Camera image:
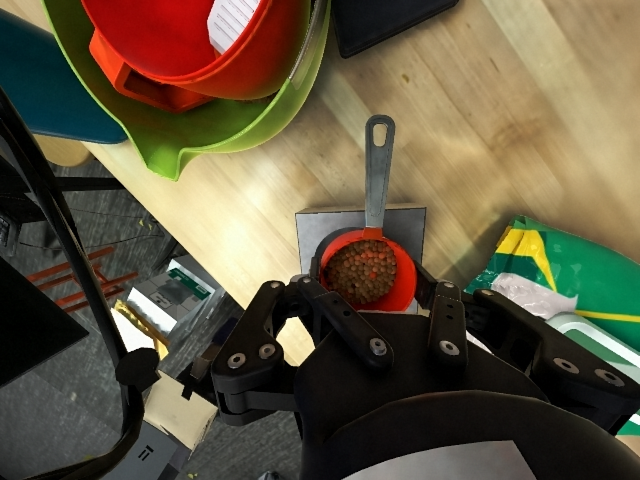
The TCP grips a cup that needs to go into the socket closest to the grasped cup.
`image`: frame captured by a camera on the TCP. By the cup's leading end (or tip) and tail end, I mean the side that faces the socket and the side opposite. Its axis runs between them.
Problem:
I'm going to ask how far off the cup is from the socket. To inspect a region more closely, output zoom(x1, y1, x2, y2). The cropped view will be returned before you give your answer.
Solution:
zoom(280, 150, 460, 330)
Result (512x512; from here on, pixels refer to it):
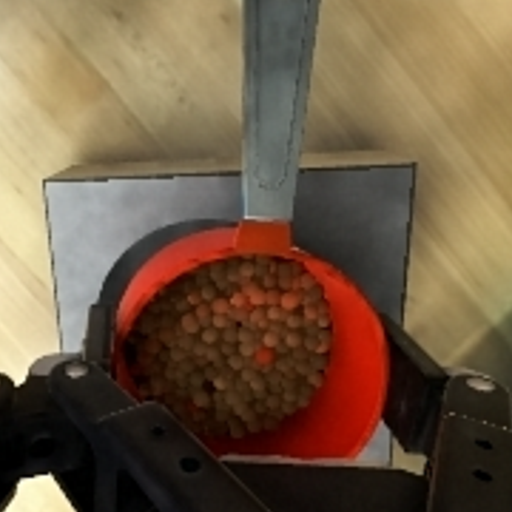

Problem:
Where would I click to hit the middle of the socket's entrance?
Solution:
(207, 330)

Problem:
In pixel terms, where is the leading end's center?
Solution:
(225, 337)

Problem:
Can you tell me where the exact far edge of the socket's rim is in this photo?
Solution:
(205, 428)

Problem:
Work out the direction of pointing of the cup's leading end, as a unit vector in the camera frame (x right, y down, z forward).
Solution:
[0.01, -0.20, 0.98]

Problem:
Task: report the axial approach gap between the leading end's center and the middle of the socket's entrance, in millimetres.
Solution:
10.8 mm

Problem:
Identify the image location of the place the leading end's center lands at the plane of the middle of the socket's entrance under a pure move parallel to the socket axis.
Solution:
(225, 323)

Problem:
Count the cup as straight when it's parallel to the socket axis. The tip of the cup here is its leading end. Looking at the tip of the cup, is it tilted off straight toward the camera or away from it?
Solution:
Away

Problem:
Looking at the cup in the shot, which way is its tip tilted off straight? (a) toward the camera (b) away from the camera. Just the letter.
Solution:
b

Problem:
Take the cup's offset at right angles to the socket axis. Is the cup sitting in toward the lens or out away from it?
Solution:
in

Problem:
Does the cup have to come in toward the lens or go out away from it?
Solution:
out

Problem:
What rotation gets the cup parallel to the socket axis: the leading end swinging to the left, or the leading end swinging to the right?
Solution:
Right
